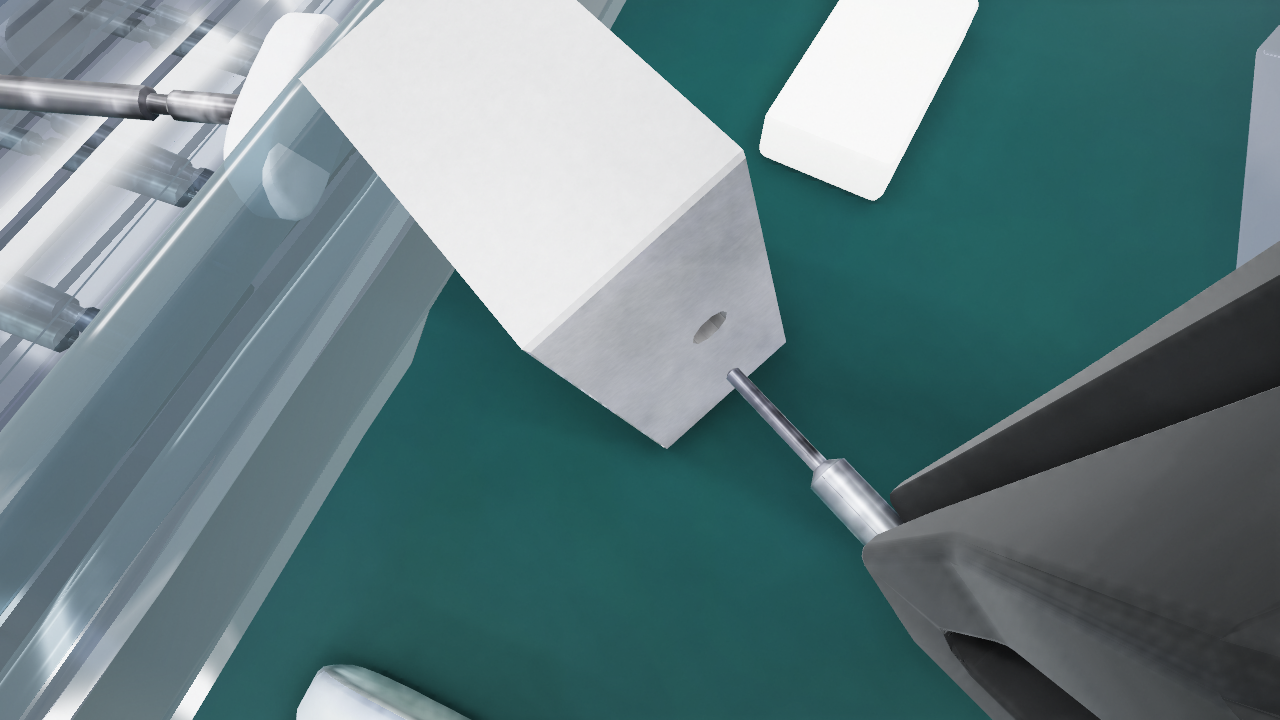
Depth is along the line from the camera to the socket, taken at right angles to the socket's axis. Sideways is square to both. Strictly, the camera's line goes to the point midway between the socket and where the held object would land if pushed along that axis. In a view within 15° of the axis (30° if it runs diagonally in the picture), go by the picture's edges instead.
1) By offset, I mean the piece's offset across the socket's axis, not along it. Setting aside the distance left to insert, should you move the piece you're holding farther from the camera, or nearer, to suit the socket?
Nearer

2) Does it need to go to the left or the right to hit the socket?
right
